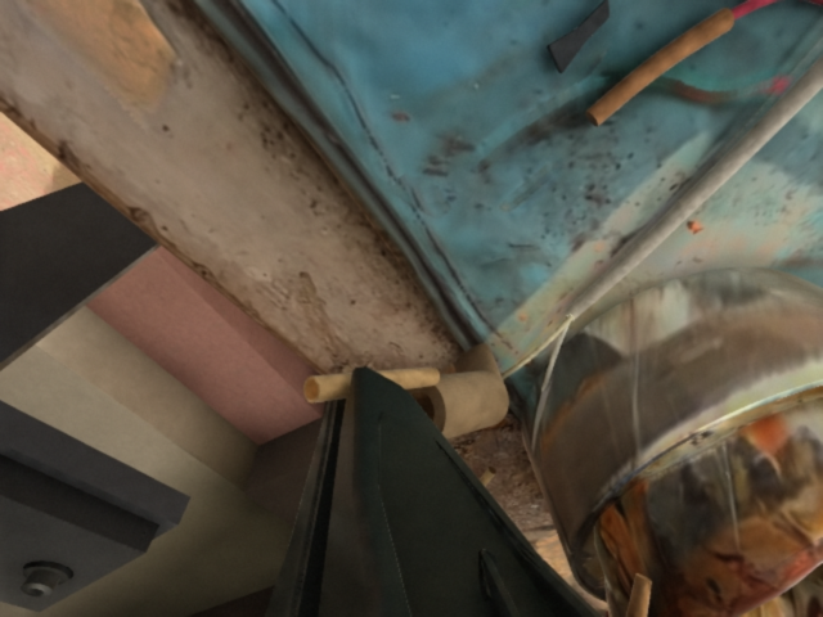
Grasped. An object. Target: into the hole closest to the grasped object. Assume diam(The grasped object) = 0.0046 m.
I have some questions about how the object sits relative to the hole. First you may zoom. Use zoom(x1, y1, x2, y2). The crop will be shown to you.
zoom(350, 280, 510, 440)
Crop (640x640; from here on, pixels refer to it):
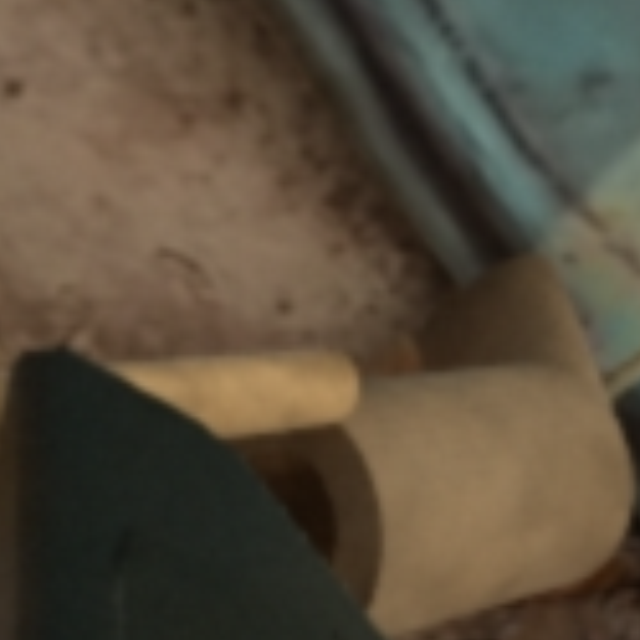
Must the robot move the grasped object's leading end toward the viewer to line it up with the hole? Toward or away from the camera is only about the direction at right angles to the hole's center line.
No
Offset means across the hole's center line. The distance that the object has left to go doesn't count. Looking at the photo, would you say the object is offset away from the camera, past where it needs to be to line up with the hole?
No
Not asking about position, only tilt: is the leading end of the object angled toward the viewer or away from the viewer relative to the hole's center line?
Away
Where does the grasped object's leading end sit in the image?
(328, 385)
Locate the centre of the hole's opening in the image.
(281, 522)
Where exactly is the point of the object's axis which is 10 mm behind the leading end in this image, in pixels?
(226, 396)
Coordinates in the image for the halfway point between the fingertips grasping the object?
(204, 502)
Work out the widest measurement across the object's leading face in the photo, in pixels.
74 px
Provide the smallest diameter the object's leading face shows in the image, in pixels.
59 px
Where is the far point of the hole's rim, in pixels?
(229, 527)
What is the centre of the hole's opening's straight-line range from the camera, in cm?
10.0 cm
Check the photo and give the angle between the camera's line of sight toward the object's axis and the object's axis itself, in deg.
36°
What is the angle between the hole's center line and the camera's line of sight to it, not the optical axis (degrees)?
43°
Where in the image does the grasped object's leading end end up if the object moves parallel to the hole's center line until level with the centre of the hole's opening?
(345, 383)
